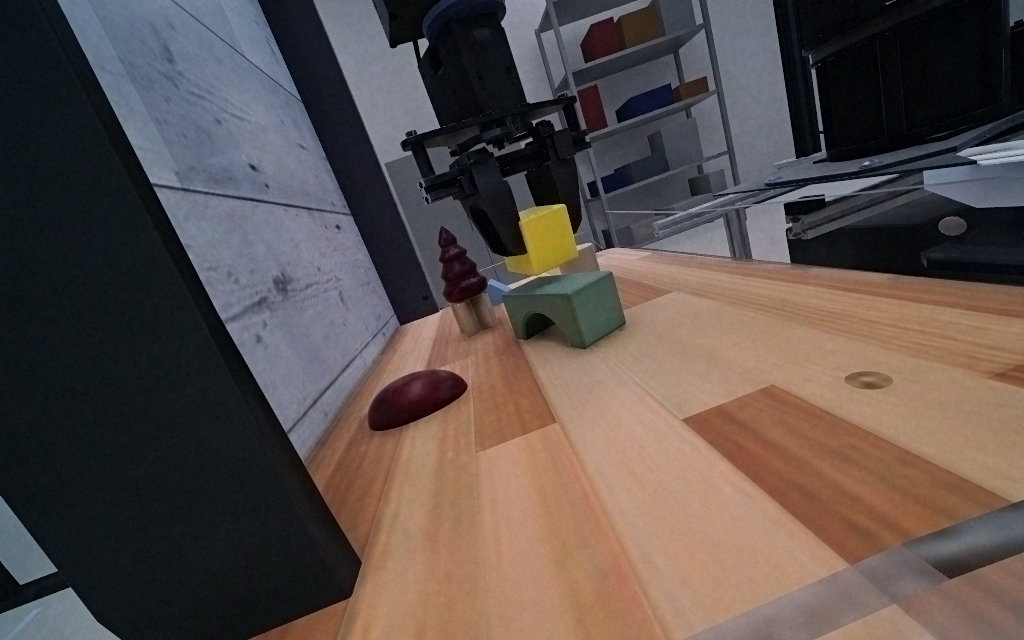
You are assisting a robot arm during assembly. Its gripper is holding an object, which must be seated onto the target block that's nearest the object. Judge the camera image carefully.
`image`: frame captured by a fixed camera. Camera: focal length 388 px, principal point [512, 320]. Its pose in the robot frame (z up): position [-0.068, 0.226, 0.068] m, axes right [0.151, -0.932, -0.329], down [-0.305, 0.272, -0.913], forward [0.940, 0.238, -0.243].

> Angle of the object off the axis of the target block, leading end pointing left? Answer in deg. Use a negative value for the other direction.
3

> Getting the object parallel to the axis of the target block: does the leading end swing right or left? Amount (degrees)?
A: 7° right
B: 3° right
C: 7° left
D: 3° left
B

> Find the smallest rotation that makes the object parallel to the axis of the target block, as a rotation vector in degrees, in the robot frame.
[-4, 7, 0]

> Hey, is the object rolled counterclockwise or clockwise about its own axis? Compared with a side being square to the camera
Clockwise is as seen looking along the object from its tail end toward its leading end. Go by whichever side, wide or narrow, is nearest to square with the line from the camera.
Counterclockwise

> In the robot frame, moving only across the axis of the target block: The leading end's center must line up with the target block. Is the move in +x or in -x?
-x

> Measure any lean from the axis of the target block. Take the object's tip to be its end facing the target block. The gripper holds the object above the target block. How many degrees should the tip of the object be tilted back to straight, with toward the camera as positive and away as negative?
+7°

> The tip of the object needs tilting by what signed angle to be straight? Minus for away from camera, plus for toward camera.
+7°

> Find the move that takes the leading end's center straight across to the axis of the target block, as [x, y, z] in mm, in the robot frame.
[-12.7, -2.6, 0.0]

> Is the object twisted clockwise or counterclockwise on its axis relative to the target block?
Clockwise

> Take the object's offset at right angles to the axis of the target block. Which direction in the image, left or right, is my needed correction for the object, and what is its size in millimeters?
Right, 1.0 mm

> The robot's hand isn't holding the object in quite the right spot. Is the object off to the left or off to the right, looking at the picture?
It's off to the left.

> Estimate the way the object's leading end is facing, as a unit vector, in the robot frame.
[0.12, 0.07, -0.99]

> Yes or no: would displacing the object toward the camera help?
Yes
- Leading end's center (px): [542, 264]
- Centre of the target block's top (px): [550, 282]
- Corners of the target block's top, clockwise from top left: [499, 294], [538, 276], [612, 269], [567, 292]
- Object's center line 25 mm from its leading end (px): [530, 220]
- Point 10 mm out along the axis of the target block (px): [544, 264]
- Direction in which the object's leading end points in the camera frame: [0.28, 0.89, 0.37]
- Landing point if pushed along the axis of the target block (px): [547, 279]
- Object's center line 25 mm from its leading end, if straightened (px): [528, 220]
